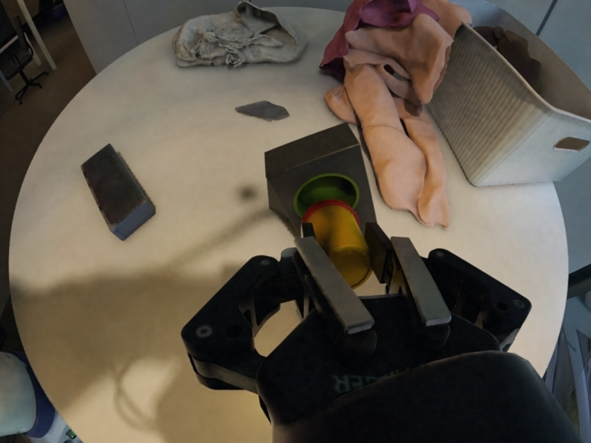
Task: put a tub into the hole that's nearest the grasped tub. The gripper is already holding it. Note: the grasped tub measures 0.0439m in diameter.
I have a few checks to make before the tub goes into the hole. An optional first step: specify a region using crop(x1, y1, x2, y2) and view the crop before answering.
crop(270, 150, 450, 330)
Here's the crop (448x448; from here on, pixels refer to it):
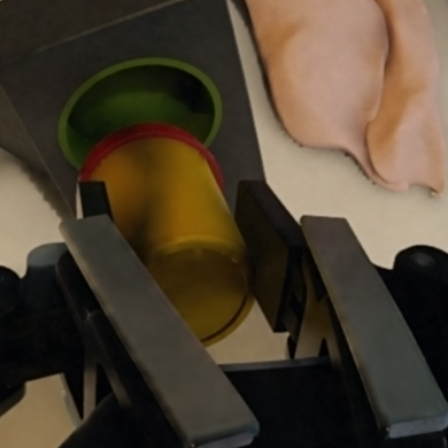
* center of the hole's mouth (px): (141, 125)
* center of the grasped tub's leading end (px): (145, 184)
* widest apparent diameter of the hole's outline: 152 px
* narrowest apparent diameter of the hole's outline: 110 px
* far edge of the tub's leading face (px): (161, 237)
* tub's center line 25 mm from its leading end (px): (161, 228)
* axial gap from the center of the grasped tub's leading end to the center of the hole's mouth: 8.4 mm
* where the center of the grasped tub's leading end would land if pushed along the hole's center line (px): (140, 164)
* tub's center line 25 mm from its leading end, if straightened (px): (162, 248)
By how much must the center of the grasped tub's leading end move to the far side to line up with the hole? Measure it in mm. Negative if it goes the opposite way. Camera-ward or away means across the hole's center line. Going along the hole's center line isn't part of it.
-15.9
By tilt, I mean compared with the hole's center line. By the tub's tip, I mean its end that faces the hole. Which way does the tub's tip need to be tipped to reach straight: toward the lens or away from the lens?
Toward the lens, by 17°.
